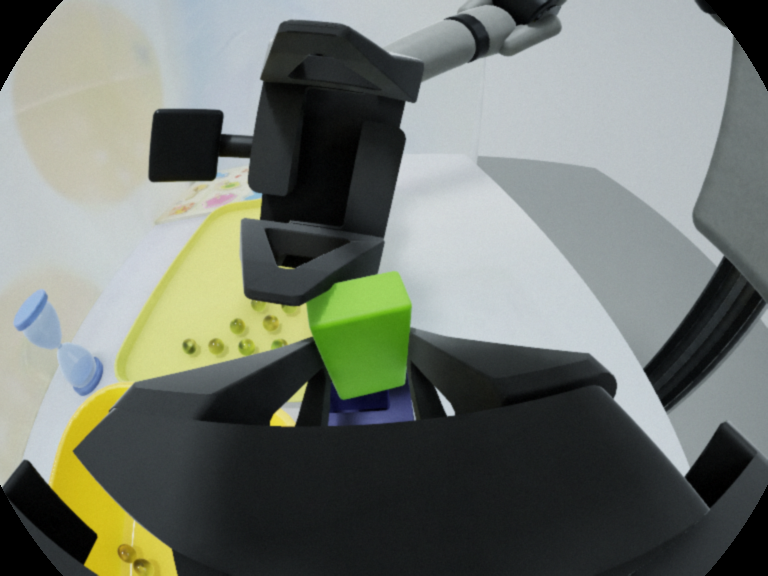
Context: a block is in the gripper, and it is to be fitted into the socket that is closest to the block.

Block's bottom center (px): (369, 379)
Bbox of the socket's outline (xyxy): [321, 378, 390, 413]
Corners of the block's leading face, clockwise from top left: (334, 372), (396, 357), (406, 385), (340, 401)
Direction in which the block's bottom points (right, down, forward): [0.02, 0.65, 0.76]
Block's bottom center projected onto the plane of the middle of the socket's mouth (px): (370, 389)

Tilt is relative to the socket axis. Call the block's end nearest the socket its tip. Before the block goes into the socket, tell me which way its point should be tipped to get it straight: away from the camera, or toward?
Toward

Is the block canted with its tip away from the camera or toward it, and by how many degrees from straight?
Tip away from the camera, 7°

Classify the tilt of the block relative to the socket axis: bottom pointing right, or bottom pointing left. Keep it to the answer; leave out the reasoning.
Right

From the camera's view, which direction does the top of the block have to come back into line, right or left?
Right

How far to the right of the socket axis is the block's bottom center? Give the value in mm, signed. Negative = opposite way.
7.7

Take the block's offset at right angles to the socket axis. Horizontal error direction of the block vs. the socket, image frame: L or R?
R

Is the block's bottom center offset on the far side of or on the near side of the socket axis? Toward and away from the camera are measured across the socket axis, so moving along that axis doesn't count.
Far side

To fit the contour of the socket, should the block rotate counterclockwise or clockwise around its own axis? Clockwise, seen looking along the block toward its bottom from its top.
Clockwise

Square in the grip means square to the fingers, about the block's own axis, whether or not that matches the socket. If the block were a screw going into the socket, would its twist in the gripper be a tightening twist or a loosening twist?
It would be a loosening twist of 10 degrees.
